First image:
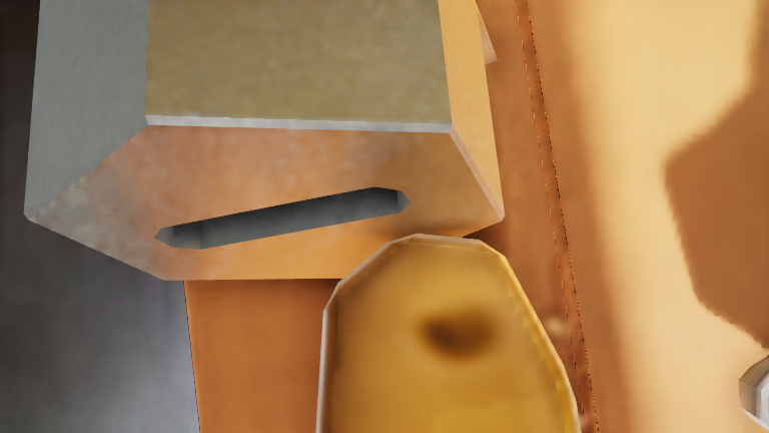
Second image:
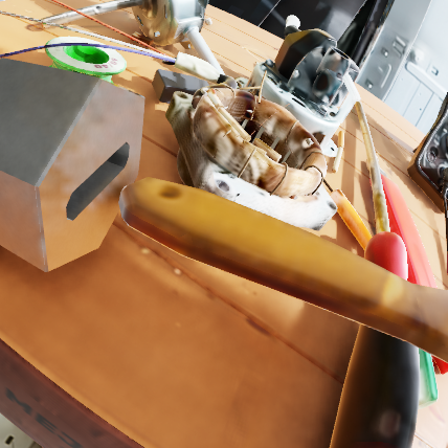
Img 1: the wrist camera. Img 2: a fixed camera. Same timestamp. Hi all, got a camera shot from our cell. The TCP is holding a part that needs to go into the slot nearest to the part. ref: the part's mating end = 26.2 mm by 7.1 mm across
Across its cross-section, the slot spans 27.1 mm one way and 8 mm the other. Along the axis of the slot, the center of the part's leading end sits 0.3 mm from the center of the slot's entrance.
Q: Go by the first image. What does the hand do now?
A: Turn the part 13.3° anticlockwise, as seen from its rear end. Move the part 15.3 mm to the left and 7.5 mm toward the viewer. Then push it straight in.
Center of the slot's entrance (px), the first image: (279,220)
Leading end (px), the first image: (424,236)
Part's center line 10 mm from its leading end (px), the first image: (435,324)
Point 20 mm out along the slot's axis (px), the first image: (286,420)
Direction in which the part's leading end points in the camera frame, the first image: [-0.10, -0.93, 0.35]
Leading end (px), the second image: (124,190)
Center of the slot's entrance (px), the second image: (101,178)
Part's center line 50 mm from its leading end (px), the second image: (298,264)
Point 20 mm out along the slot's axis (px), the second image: (181,212)
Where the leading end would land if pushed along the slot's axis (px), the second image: (123,190)
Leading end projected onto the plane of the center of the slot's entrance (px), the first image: (424,234)
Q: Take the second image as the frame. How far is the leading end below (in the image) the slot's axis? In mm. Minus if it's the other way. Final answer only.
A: 0.5
